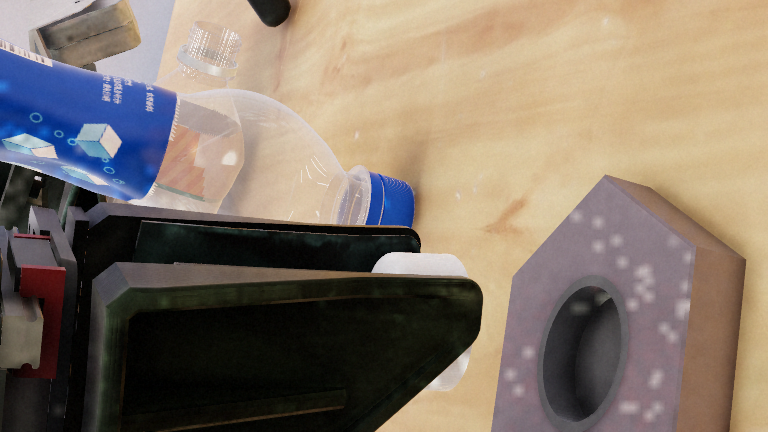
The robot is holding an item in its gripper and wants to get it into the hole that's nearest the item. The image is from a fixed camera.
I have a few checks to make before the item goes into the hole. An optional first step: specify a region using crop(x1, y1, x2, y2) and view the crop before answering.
crop(380, 122, 690, 432)
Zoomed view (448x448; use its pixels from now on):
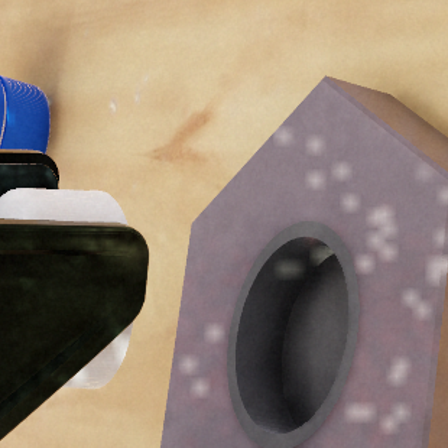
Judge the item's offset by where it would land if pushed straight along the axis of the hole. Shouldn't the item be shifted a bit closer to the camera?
Yes
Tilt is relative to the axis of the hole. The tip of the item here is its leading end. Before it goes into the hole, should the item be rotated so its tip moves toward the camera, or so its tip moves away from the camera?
It should be rotated so its tip moves away from the camera.
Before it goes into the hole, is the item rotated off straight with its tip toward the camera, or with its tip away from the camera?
It's rotated with its tip toward the camera.
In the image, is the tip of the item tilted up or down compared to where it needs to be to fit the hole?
up
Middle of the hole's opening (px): [289, 334]
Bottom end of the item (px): [95, 289]
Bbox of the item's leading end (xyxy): [57, 191, 137, 388]
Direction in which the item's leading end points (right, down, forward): [0.94, 0.06, 0.35]
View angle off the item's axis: 66.4 deg
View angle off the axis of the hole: 57.6 deg
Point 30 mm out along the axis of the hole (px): [123, 297]
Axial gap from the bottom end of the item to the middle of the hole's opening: 32 mm
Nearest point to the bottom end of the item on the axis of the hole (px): [109, 294]
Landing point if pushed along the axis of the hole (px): [272, 328]
